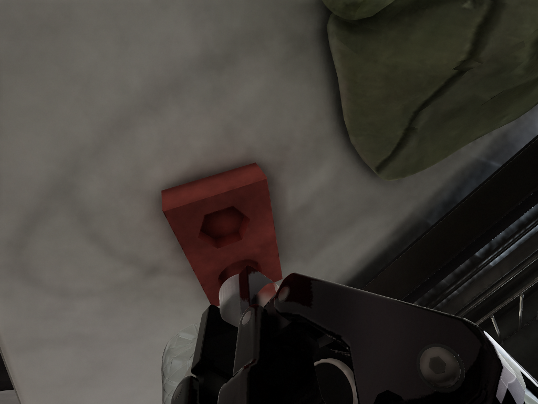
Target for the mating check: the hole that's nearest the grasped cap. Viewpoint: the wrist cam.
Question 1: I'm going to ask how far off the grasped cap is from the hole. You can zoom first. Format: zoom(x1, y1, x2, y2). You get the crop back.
zoom(180, 250, 280, 350)
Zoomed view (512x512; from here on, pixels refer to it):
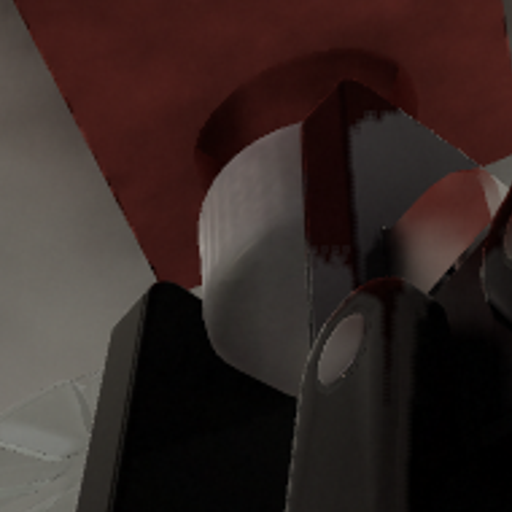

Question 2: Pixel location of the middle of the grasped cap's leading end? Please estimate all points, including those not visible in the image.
(322, 220)

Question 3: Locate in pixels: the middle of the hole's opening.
(309, 134)

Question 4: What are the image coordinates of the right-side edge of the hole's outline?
(418, 90)

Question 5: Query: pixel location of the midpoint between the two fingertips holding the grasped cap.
(302, 243)

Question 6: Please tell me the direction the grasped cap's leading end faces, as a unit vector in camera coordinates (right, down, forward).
[-0.20, -0.36, 0.91]

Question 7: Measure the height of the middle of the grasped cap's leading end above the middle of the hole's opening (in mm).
15.5 mm

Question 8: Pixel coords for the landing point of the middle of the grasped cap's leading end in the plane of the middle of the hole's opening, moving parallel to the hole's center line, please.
(287, 115)

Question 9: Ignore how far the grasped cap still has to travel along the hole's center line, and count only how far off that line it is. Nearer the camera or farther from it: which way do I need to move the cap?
Farther from it.

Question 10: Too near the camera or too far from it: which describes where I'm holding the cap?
Too near the camera.

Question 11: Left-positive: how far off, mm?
1.8 mm

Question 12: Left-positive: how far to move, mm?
-1.8 mm

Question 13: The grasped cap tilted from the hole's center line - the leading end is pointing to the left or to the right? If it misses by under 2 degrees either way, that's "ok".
right

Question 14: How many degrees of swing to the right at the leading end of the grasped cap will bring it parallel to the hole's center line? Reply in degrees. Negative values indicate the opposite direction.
-7

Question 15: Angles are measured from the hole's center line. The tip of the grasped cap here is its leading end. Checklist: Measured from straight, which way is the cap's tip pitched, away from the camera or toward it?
The tip is pitched 15° away from the camera.

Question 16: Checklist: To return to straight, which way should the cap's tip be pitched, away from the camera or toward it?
The tip should be pitched 15° toward the camera.

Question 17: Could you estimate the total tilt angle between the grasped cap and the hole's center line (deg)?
16 degrees
